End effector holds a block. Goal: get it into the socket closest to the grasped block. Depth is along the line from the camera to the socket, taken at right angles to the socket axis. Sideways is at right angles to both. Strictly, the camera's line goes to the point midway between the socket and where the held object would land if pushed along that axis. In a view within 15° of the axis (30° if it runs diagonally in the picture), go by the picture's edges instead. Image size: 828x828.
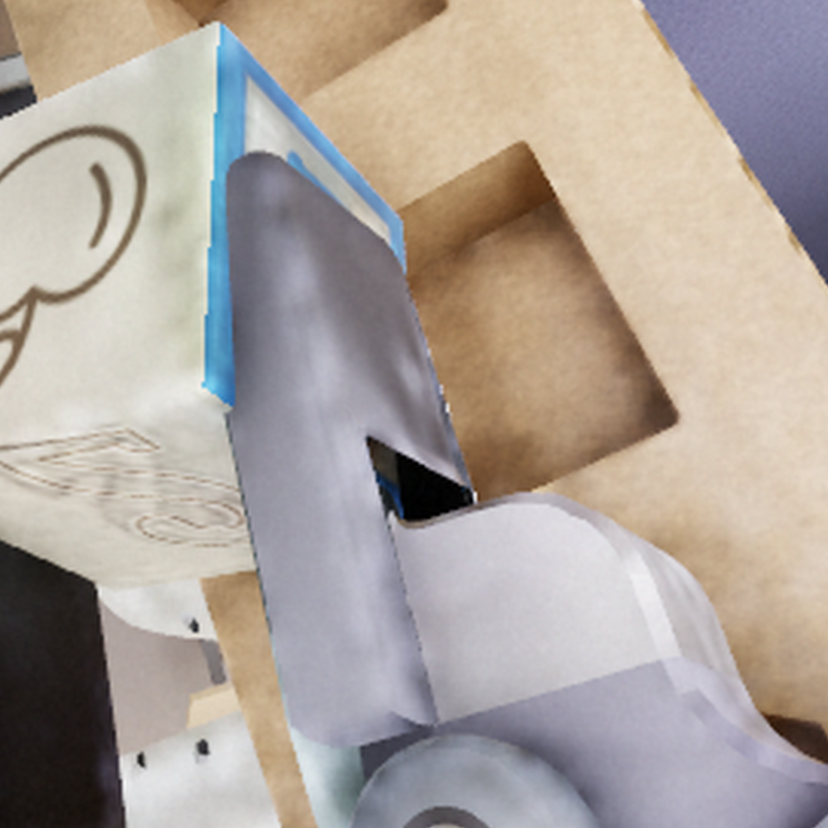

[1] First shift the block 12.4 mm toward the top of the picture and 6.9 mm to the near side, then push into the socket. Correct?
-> Not yet. Swing the block's tail end 9° toward the bottom of the picture and 13° to the near side, pivoting on its leading end. Roll it 15° counterclockwise, as seen from its tail end. Then make that move, and slide it straight in.
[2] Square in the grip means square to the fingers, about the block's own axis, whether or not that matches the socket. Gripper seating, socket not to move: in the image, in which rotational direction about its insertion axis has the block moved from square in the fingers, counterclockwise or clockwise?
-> Clockwise
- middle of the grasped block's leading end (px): [260, 406]
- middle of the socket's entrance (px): [449, 347]
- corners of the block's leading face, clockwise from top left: [137, 305], [405, 219], [426, 543], [114, 595]
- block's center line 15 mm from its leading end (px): [160, 334]
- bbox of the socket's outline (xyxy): [260, 137, 684, 564]
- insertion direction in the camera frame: [0.49, 0.25, 0.83]
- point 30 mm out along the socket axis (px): [329, 270]
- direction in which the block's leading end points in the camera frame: [0.57, 0.46, 0.68]
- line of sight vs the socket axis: 21°
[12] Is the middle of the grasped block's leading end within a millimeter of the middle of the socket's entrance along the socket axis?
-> no
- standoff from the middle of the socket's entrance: 17.1 mm
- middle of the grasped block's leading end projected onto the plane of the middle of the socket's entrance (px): [335, 433]
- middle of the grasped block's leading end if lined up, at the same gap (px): [388, 308]
